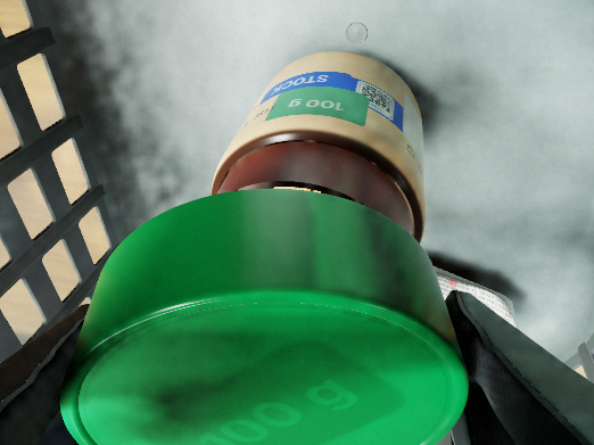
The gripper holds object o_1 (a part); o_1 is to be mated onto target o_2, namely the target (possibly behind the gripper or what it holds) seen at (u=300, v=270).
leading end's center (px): [272, 318]
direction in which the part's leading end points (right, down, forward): [-0.07, -0.60, 0.80]
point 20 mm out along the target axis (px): [283, 331]
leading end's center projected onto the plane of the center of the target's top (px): [301, 224]
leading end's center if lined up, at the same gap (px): [274, 365]

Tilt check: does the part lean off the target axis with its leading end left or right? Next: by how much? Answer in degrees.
left, 14°

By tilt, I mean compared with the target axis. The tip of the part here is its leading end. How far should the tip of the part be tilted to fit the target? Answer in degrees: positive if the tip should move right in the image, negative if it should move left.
+14°

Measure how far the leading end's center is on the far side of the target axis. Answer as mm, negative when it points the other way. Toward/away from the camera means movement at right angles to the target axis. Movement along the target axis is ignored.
-16.0

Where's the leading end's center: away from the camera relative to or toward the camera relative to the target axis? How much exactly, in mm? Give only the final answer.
toward, 16.0 mm
